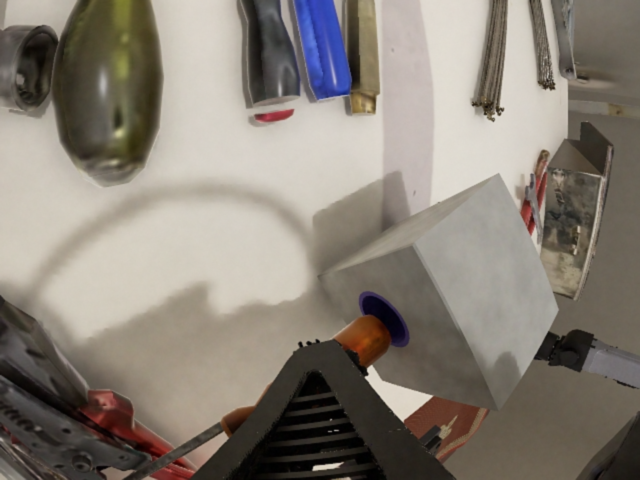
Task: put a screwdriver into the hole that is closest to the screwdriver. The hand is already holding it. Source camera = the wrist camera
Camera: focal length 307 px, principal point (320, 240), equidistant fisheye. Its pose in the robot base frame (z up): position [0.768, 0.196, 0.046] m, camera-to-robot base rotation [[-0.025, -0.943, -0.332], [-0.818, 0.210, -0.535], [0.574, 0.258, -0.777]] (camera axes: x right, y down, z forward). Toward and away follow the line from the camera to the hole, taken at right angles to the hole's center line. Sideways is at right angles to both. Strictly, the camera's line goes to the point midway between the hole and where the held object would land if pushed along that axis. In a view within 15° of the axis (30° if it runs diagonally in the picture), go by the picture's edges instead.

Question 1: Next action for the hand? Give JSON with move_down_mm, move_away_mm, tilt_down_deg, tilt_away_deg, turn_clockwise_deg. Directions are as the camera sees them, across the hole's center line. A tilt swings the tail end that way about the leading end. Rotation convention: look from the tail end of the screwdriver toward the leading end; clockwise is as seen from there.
{"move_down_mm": -1.7, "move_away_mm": -1.8, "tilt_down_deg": 0, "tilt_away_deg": -2, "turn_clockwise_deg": 0}
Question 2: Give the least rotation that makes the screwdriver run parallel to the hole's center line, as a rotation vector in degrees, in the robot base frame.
[1, 0, -1]
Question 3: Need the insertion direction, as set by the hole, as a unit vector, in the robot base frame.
[0.28, -0.96, 0.00]
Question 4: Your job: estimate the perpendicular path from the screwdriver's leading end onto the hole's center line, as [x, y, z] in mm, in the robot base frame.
[2.3, 0.7, -0.2]
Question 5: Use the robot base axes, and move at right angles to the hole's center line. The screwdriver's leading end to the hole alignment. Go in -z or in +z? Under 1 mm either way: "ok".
ok
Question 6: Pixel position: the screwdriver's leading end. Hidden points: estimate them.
(378, 329)
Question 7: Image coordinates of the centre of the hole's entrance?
(382, 320)
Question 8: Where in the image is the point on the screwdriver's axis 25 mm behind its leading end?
(327, 369)
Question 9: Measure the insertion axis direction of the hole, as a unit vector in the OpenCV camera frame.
[0.78, -0.47, 0.42]
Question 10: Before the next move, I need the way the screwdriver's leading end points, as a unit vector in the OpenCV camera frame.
[0.78, -0.48, 0.40]
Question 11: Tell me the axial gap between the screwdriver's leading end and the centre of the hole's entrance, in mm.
3.1
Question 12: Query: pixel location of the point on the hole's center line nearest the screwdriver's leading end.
(377, 325)
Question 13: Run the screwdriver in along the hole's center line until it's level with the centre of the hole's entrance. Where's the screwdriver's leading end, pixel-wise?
(384, 324)
